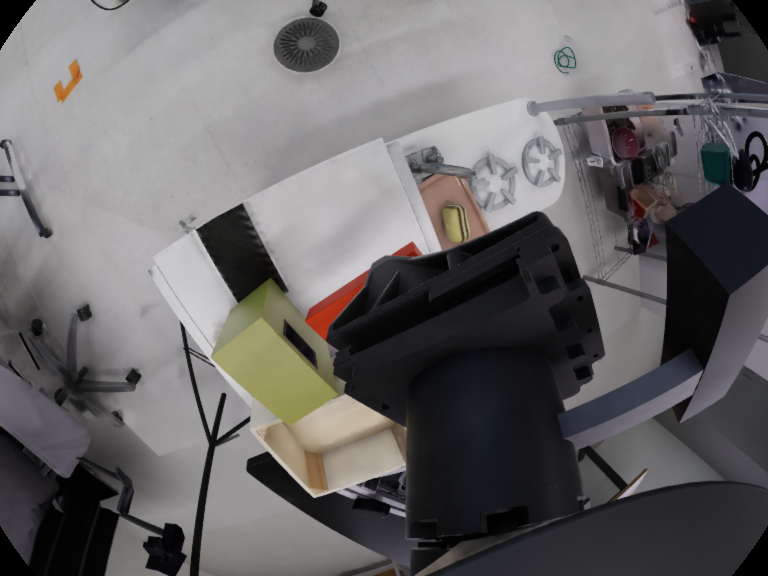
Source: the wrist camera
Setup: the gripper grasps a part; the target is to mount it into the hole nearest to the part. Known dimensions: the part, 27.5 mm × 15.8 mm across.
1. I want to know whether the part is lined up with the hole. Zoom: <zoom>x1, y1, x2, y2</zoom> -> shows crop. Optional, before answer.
<zoom>240, 280, 350, 390</zoom>
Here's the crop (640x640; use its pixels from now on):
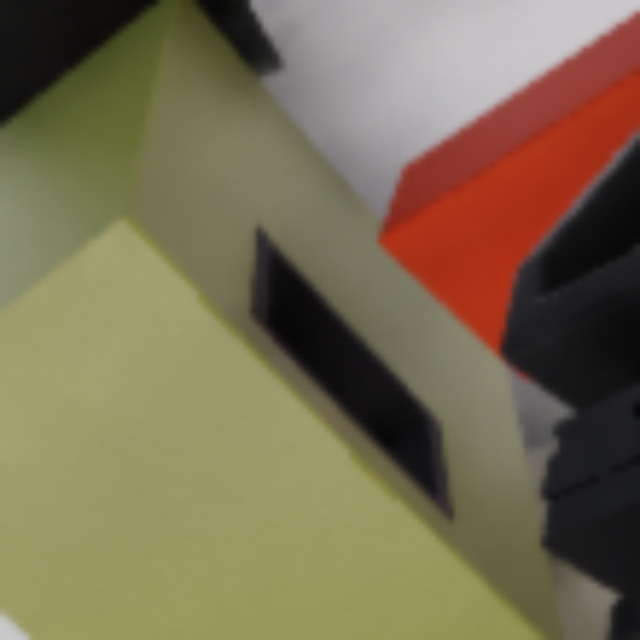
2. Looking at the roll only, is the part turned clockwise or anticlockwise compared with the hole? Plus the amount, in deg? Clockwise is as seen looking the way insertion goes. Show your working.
Across its leading end, its midline runs from [387, 203] to [534, 344]
Matched to the hole, that would run from [387, 203] to [534, 344]
So it's rolled about 0°
Answer: 0°
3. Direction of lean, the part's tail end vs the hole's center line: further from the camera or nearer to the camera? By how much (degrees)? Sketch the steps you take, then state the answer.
If it were straight, the part would be seen about 77° from end-on
It's seen about 58° from end-on
Its tail end leans 77 - 58 = 19° nearer to the camera, so its leading end points further from the camera
Answer: nearer, 19°
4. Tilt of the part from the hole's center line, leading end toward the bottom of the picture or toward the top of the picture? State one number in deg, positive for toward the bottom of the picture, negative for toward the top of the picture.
-3
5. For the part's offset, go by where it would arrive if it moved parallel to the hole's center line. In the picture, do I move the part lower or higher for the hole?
Move it lower in the picture.
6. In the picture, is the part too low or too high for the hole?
It's too high in the picture.
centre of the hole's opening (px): [352, 373]
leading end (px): [462, 275]
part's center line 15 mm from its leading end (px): [551, 221]
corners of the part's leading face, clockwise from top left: [401, 165], [543, 305], [525, 385], [373, 242]
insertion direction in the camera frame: [-0.81, 0.58, -0.01]
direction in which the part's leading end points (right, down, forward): [-0.81, 0.50, 0.31]
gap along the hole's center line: 19.3 mm
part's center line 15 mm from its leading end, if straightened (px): [557, 207]
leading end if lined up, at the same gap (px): [470, 288]
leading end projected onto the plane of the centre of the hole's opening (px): [344, 360]
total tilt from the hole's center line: 19°
